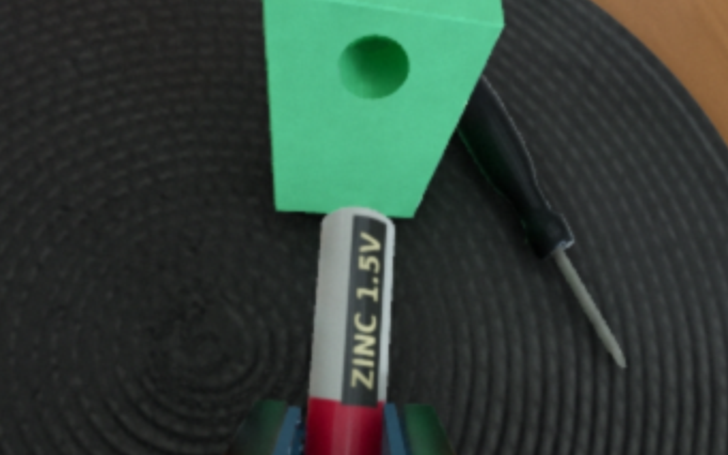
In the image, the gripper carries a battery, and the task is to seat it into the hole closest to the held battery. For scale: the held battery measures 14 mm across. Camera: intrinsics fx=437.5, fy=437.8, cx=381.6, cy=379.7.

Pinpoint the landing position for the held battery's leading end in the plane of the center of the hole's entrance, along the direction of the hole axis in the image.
[350, 78]
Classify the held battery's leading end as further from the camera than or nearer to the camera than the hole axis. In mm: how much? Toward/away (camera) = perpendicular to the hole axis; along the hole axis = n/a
2 mm further
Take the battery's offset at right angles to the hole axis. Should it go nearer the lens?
Yes
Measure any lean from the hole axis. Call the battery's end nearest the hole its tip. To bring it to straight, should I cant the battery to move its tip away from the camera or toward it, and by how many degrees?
Tip away from the camera, 2°
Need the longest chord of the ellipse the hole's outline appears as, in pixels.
73
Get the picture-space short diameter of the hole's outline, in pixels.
64
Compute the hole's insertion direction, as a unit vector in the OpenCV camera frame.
[-0.06, -0.98, 0.19]
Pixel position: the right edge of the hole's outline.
[409, 67]
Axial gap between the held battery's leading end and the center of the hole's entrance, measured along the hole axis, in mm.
33 mm
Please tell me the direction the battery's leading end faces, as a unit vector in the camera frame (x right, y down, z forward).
[0.05, -0.99, 0.16]
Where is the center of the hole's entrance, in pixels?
[373, 69]
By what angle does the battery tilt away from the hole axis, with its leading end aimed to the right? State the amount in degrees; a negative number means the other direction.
7
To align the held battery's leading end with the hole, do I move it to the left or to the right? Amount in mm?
5 mm right
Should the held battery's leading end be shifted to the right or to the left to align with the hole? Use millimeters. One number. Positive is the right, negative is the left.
5
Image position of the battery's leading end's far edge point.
[360, 239]
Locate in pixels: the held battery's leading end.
[358, 222]
